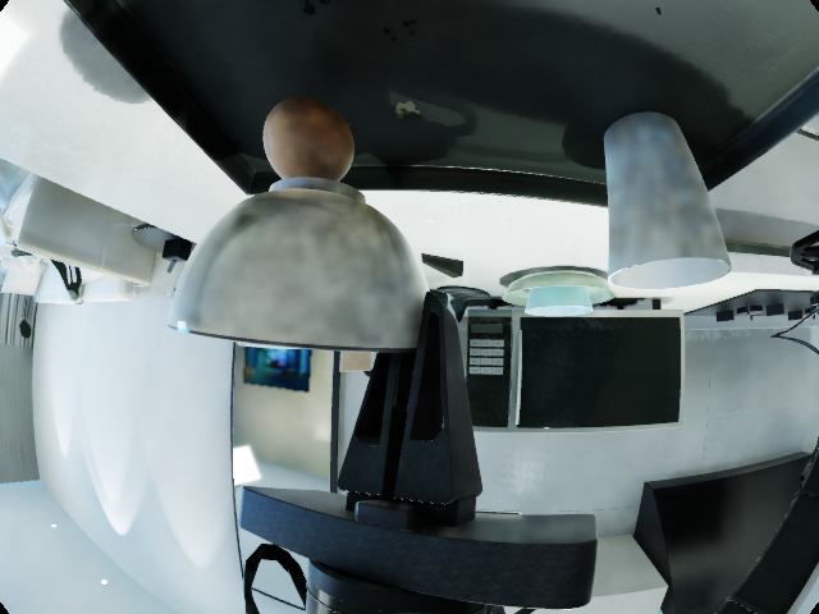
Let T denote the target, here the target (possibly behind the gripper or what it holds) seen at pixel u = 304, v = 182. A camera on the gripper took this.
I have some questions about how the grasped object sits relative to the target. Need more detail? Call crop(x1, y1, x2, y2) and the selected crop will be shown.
crop(170, 100, 430, 360)
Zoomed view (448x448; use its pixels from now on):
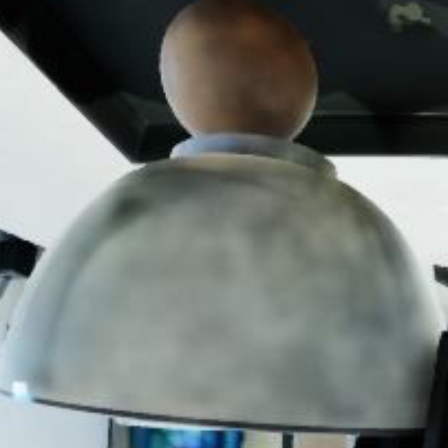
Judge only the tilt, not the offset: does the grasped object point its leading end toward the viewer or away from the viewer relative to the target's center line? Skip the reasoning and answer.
Toward
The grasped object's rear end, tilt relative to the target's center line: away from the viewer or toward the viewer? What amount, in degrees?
Away, 6 deg
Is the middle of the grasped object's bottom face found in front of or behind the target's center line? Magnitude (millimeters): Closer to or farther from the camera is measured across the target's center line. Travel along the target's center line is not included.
In front, 7 mm
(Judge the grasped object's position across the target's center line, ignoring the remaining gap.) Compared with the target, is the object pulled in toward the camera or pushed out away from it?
Pulled in
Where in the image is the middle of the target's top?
(231, 142)
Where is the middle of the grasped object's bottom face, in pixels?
(253, 166)
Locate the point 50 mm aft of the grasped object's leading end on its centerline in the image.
(231, 354)
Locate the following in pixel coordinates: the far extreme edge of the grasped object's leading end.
(248, 191)
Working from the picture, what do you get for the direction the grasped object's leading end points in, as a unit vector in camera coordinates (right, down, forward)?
[0.08, -1.00, 0.05]
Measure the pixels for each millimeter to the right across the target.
3.5
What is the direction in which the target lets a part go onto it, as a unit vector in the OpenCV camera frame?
[0.04, -0.99, 0.15]
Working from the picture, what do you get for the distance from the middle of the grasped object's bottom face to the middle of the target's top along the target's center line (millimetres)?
10 mm
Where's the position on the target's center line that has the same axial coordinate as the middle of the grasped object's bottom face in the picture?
(226, 174)
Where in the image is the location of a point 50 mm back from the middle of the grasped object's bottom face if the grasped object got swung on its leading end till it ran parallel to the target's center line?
(231, 352)
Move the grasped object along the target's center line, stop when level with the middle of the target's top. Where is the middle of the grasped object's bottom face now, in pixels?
(258, 134)
